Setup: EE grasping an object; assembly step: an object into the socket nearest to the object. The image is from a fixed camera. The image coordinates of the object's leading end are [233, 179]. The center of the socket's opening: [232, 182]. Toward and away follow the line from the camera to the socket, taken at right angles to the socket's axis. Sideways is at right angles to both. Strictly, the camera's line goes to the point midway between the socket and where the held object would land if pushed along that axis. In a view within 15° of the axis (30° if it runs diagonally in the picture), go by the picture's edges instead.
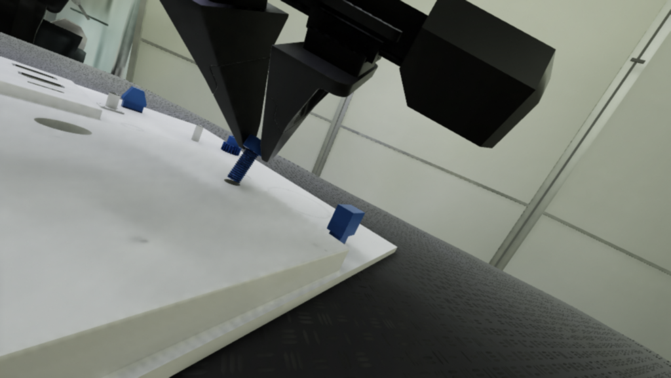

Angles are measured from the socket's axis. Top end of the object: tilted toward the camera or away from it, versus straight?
Away

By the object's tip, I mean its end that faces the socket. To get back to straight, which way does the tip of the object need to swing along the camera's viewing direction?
Away from the camera

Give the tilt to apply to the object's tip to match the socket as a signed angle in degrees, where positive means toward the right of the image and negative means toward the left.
+12°

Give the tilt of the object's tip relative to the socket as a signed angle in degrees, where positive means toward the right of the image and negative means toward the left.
-12°

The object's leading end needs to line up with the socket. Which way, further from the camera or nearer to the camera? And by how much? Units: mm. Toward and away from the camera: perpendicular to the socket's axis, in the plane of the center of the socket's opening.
0.0 mm

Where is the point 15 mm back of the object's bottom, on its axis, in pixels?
[247, 158]

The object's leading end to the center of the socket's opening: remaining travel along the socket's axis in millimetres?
1.7 mm

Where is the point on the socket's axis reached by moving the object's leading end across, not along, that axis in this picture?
[233, 179]

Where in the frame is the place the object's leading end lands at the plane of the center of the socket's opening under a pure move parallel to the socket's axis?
[232, 182]

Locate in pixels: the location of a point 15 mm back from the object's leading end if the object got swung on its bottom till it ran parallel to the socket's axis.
[242, 156]
